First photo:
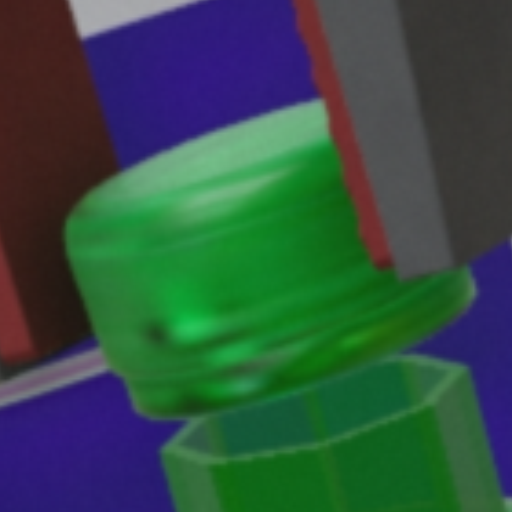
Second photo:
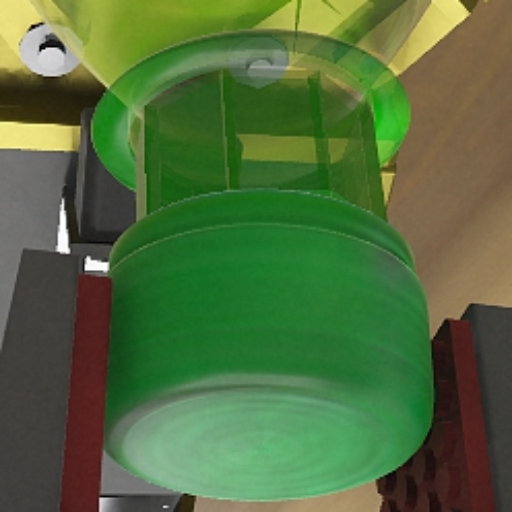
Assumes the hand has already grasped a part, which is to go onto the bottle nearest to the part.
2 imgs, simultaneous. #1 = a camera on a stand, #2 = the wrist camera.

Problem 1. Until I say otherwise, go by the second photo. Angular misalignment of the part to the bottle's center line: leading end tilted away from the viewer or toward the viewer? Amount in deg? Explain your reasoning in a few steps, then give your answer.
Leading end at [262, 268]
10 mm back along its center line: [261, 369]
If it were straight, that would be at [269, 370]
The difference has a component of 1.0 px toward the viewer
At about 4.76 px/mm, that's 1.0 / 4.76 = 0.2 mm
Its tail end leans asin(0.2 / 10) = 1° that way, so its leading end points away from the viewer
Final answer: Away, 1°
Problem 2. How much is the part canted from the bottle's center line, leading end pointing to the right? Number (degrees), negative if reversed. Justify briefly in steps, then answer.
Leading end at [262, 268]
10 mm back along its center line: [261, 369]
If it were straight, that would be at [269, 370]
The difference has a component of 8.7 px to the left
At about 11.43 px/mm, that's 8.7 / 11.43 = 0.8 mm
Its tail end leans asin(0.8 / 10) = 5° that way, so its leading end points to the right
Final answer: 5
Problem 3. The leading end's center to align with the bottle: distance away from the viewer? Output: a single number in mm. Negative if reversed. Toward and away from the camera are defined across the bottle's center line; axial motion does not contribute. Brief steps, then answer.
The second photo: leading end at [262, 268], bottle at [261, 252]
The first photo: leading end at [306, 352], bottle at [313, 408]
Let g be the gap along the axis, d the offset away from the second photo's camera, and s the offset to the right in the second photo
s ≈ -0.1 mm
In the second photo it looks 1.4 mm out along the axis: 0.88 g + 0.48 d = 1.4
In the first photo it looks 4.3 mm out along the axis: 0.97 g - 0.24 d - 0.05 s = 4.3
Solving: g = 3.5 mm, d = -3.6 mm
Final answer: 3.6
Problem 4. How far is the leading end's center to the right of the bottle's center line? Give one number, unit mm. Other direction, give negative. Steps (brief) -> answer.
Leading end at [262, 268], bottle at [261, 252]
Gap along the axis ≈ 3.5 mm
Pushed straight on, it lands at [259, 234]
Its miss has a component of 1.1 px to the left
Scale that way ≈ 10.61 px/mm
Offset = 1.1 / 10.61 = 0.1 mm
Final answer: -0.1
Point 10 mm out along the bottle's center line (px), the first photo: [280, 285]
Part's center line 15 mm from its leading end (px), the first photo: [242, 172]
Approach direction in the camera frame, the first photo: [0.27, 0.94, 0.22]
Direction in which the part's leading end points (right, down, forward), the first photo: [0.33, 0.92, 0.18]
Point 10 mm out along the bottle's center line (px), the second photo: [269, 349]
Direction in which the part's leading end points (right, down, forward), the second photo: [-0.01, -0.78, 0.63]
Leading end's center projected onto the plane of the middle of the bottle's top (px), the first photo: [318, 395]
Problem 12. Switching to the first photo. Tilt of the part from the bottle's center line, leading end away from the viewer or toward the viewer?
Toward
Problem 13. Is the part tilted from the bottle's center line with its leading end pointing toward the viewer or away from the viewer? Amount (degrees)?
Toward, 2°
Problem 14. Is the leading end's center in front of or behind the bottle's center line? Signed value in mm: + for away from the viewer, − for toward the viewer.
3.5
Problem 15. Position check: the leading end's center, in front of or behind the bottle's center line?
Behind
